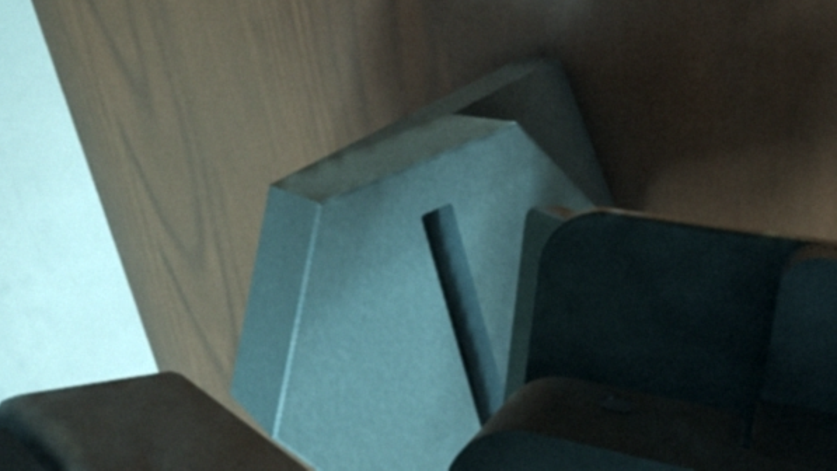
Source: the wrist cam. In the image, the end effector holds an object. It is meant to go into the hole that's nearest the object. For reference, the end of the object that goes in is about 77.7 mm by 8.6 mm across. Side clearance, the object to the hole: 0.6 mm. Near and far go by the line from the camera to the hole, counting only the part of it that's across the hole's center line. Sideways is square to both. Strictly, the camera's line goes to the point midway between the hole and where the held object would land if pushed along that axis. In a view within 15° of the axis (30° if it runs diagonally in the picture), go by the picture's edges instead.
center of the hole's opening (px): (472, 340)
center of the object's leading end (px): (522, 352)
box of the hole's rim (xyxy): [420, 202, 520, 468]
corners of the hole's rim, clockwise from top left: (420, 215), (451, 202), (520, 452), (492, 468)
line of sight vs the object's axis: 33°
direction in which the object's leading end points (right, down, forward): [-0.34, -0.20, 0.92]
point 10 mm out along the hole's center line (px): (491, 349)
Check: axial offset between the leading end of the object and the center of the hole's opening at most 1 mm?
no
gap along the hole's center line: 26.1 mm
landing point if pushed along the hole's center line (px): (471, 327)
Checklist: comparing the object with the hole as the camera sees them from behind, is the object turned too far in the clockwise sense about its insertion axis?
Yes
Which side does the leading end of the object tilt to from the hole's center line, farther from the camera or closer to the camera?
farther
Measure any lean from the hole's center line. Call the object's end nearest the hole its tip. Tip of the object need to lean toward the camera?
Yes
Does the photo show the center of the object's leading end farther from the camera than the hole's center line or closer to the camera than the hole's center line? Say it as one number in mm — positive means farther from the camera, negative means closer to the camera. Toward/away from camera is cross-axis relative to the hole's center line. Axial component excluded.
-2.5
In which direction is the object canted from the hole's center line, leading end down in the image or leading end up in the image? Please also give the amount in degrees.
6° up
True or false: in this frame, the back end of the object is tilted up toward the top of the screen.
False
